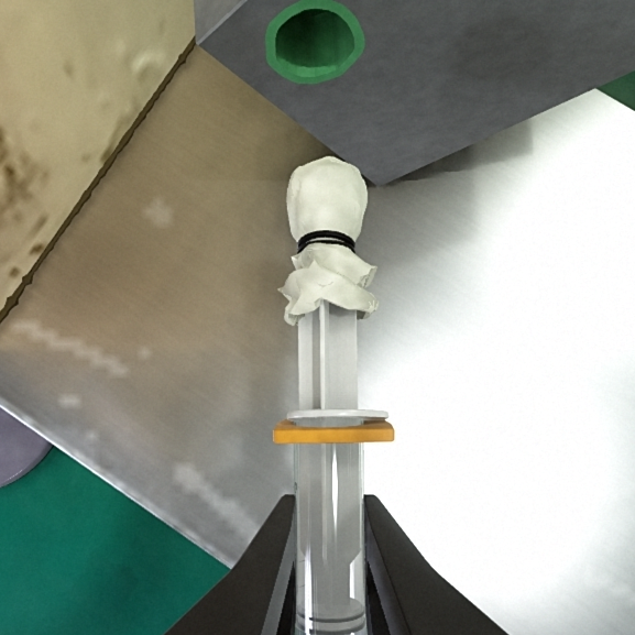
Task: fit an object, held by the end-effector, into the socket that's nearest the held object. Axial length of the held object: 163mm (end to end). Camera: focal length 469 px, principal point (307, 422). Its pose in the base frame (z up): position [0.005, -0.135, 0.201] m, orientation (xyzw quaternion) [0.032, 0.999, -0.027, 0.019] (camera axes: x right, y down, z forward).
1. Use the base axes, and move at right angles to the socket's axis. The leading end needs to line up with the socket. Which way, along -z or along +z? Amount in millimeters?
-z, 4.5 mm
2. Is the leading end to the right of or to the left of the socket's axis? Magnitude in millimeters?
Right, 1.1 mm
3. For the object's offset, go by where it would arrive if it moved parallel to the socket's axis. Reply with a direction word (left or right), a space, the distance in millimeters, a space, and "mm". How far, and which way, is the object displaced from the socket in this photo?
right 1.1 mm
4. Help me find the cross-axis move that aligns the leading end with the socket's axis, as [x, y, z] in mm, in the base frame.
[0.9, 0.0, -4.5]
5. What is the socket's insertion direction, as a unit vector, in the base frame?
[0.00, -1.00, 0.00]
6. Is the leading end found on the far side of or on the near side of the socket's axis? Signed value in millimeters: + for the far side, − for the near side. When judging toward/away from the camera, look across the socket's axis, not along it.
-4.5
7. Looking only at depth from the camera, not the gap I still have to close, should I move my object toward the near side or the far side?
Toward the far side.
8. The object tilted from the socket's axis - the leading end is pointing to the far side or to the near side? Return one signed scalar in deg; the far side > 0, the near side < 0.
1
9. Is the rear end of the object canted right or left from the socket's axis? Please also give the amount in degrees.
Left, 3°
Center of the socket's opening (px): (314, 46)
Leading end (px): (327, 169)
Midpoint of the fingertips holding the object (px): (329, 514)
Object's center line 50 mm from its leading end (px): (329, 375)
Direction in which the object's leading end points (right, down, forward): [-0.01, -1.00, 0.07]
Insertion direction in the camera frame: [-0.06, -1.00, 0.06]
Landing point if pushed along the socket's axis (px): (317, 30)
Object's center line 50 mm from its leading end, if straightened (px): (341, 375)
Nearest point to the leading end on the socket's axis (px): (323, 180)
